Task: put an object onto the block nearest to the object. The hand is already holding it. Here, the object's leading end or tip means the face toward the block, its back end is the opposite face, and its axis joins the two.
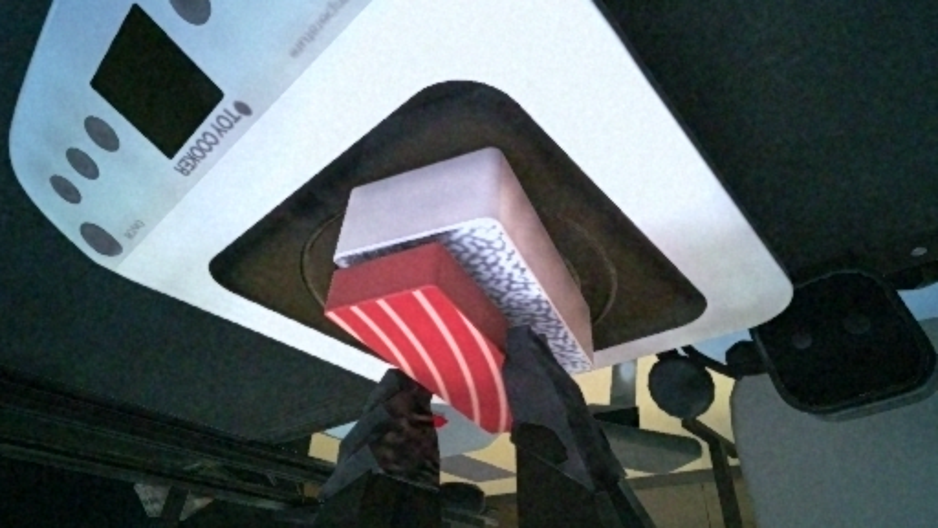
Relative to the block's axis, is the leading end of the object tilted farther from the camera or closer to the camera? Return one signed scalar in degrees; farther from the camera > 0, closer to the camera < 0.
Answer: 1

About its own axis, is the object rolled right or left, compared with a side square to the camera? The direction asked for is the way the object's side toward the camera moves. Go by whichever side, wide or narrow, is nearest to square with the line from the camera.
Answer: left

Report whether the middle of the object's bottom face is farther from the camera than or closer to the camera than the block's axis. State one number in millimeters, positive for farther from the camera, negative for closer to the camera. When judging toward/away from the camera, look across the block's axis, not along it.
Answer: 2.4

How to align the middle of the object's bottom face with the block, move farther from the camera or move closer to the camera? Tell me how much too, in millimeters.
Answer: closer, 2.4 mm
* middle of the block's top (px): (482, 324)
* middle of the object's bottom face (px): (471, 340)
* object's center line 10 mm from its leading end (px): (469, 378)
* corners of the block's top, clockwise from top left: (326, 259), (494, 214), (598, 372), (475, 387)
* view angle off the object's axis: 63 degrees
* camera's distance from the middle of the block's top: 12.5 cm
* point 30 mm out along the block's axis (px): (475, 450)
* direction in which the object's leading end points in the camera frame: [0.05, -0.81, 0.59]
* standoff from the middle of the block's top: 3.2 mm
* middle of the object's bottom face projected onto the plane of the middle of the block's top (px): (472, 328)
